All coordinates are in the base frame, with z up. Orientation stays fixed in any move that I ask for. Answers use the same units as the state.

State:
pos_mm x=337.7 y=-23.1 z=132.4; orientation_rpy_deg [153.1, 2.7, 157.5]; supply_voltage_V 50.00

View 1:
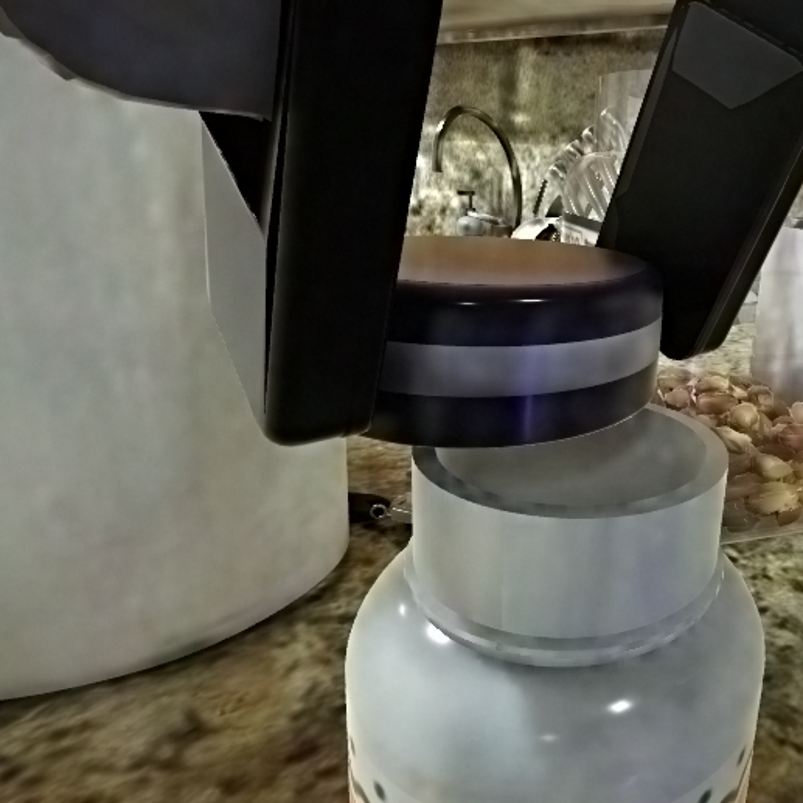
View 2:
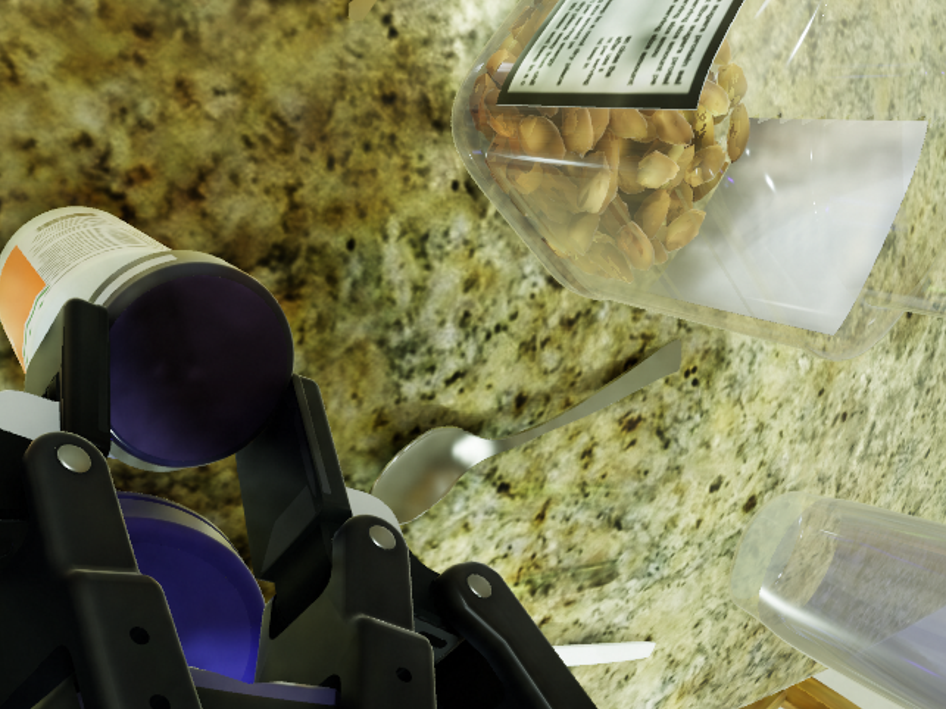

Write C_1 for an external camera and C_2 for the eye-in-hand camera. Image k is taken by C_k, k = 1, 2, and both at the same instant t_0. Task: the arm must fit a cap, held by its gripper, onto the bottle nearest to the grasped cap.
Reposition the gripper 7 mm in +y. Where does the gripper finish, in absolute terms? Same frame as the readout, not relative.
x=337.7 y=-16.1 z=132.4
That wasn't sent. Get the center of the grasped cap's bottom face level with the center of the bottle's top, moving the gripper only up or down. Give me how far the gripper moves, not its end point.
x=0.0 y=0.0 z=-5.7
